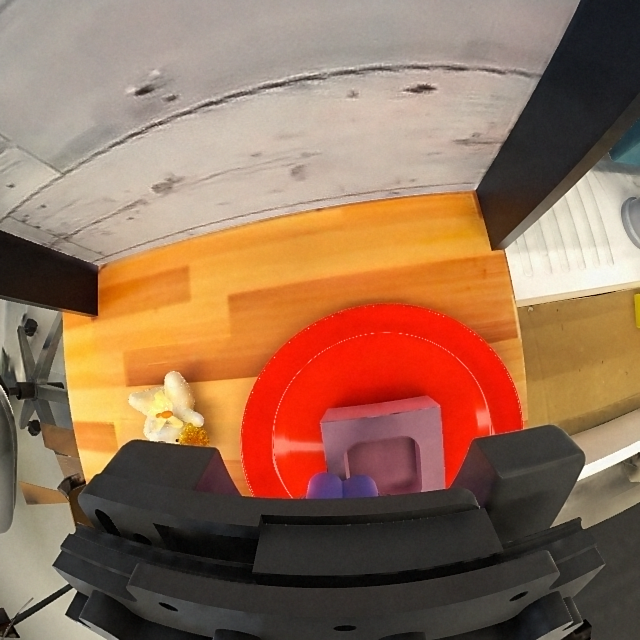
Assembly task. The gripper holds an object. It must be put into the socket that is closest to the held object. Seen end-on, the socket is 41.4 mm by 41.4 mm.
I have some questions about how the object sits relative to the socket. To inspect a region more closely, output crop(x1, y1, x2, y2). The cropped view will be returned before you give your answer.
crop(180, 320, 480, 620)
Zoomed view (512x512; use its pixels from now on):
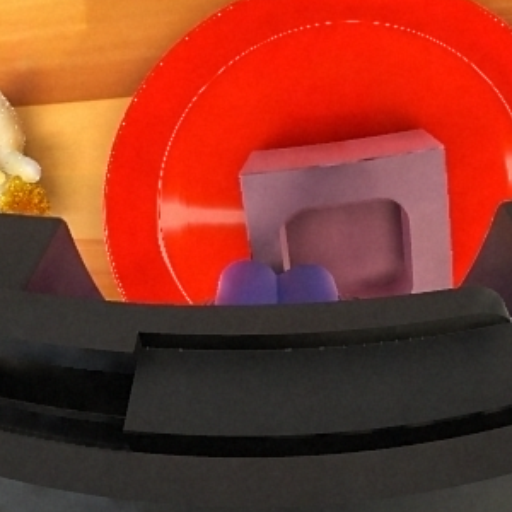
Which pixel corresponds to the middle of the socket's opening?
(348, 262)
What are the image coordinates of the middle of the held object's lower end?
(274, 311)
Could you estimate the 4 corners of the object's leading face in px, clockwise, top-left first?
(222, 256), (338, 264), (323, 360), (213, 352)
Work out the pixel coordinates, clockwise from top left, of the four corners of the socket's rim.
(276, 210), (407, 193), (414, 307), (291, 322)
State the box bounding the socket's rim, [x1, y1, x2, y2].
[276, 193, 414, 322]
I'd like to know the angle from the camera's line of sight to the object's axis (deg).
27
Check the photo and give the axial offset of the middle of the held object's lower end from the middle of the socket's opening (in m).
0.010
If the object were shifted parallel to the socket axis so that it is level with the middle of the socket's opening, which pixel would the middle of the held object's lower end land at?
(276, 298)
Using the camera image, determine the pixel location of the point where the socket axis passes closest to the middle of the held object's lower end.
(349, 273)
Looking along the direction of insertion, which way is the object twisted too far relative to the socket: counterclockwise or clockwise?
clockwise
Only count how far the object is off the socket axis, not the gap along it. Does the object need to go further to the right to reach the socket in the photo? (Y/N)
Y
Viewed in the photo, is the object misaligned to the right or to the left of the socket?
Left
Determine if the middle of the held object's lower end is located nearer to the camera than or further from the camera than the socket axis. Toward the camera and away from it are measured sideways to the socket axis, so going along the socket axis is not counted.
Further
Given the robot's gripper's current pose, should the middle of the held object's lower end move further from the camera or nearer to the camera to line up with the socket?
Nearer
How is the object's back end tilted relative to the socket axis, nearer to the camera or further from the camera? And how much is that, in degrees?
2° nearer
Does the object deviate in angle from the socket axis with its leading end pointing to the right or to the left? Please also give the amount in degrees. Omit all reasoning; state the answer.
5° left
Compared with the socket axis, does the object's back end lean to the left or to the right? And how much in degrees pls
5° right
